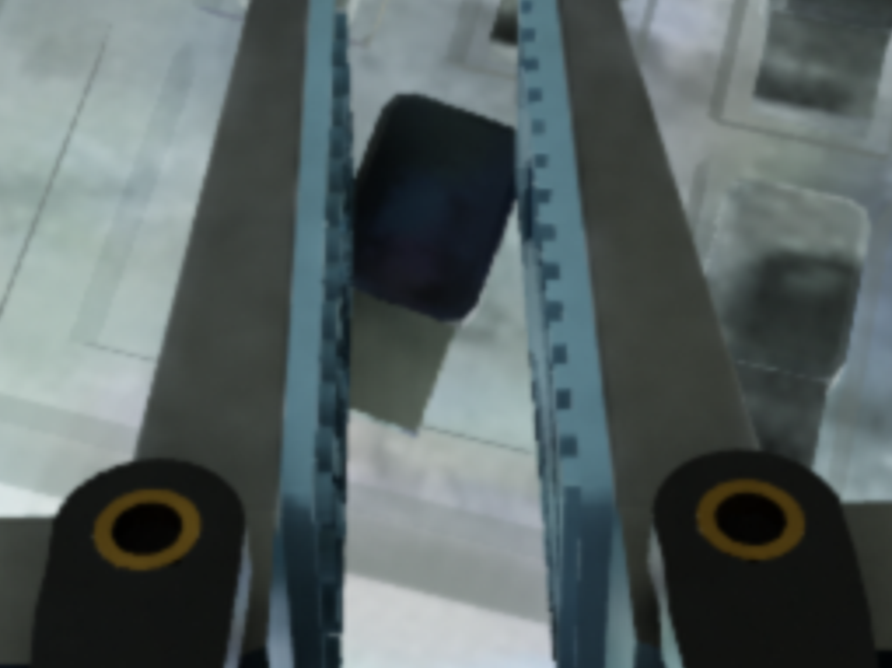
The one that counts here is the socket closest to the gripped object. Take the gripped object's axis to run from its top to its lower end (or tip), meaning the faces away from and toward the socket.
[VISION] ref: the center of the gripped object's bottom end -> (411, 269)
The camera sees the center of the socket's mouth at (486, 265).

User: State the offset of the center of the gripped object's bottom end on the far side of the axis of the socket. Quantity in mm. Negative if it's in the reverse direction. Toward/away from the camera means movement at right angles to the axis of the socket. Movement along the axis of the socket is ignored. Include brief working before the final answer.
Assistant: Lower end at (411, 269), socket at (486, 265)
Gap along the axis ≈ 8.1 mm
Pushed straight in, it lands at (414, 302)
Its miss has a component of 31.0 px to the near side
Scale that way ≈ 9.59 px/mm
Offset = 31.0 / 9.59 = 3.2 mm
Answer: -3.2
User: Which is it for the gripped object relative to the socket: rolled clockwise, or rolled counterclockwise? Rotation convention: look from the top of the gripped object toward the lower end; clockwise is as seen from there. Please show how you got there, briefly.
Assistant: Across its lower end, its midline runs from (338, 242) to (484, 295)
Matched to the socket, that would run from (336, 249) to (486, 288)
So it's rolled about 6° clockwise
Answer: clockwise
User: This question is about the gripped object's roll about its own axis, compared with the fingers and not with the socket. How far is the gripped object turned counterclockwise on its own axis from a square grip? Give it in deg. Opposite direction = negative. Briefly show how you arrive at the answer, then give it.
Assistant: Across its lower end, its midline runs from (338, 242) to (484, 295)
Square in the fingers, that would run from (333, 270) to (488, 267)
So it's rolled about 21° clockwise
Answer: -21
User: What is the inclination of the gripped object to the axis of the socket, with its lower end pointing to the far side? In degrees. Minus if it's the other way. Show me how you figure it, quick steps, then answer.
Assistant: If it were straight, the gripped object would be seen about 23° from end-on
It's seen about 11° from end-on
Its top leans 23 - 11 = 12° to the near side, so its lower end points to the far side
Answer: 12
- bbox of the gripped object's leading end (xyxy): [300, 111, 527, 438]
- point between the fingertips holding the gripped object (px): (434, 103)
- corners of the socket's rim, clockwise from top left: (434, 92), (623, 133), (543, 456), (340, 406)
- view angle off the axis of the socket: 23°
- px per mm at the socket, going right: 10.3
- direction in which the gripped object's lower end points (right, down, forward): [0.01, 0.28, 0.96]
